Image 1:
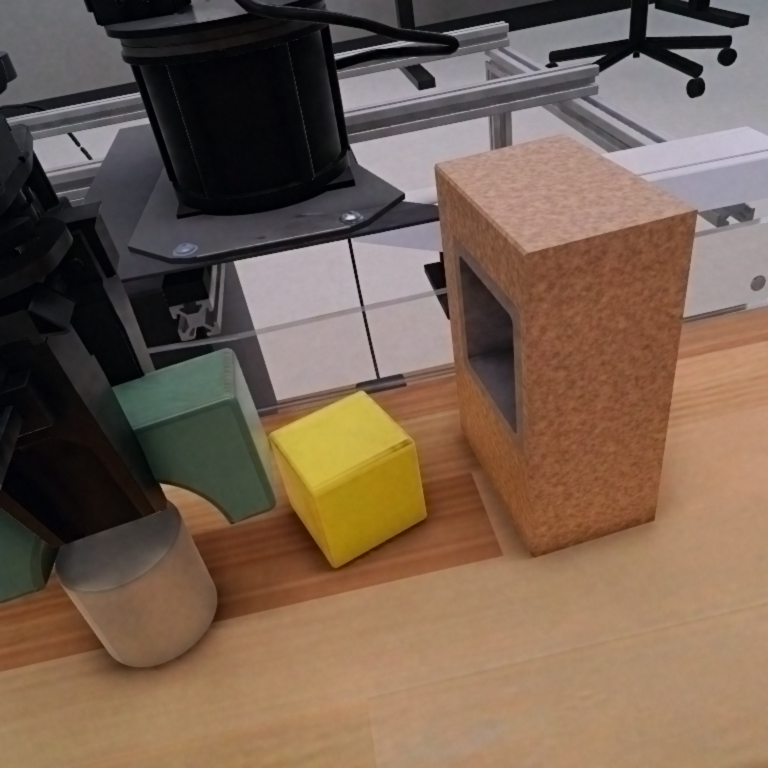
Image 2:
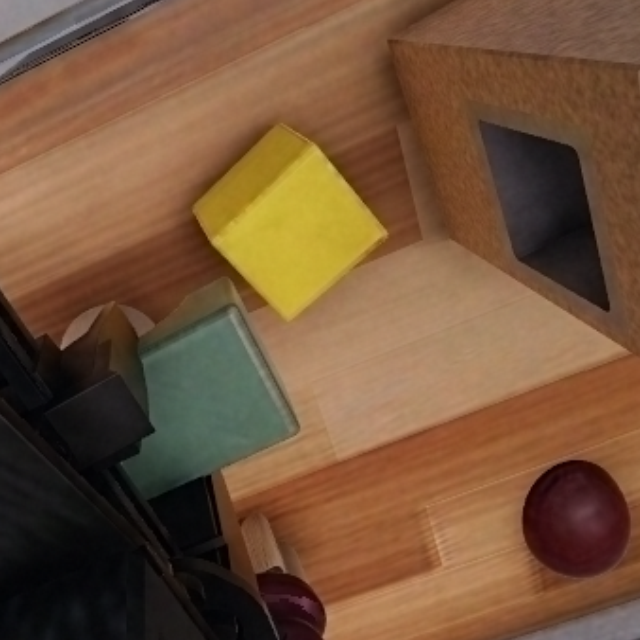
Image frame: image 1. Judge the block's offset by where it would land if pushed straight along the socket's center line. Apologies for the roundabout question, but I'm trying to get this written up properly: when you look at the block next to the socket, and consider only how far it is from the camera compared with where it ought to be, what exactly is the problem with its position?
It's too far from the camera

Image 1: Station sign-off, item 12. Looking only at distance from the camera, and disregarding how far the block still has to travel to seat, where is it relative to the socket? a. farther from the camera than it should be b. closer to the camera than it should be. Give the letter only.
a

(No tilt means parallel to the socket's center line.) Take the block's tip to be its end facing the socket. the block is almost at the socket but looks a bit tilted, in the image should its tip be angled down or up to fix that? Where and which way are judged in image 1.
its tip should be angled down.

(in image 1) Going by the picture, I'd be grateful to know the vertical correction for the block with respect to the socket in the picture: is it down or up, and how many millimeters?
Up, 3.9 mm
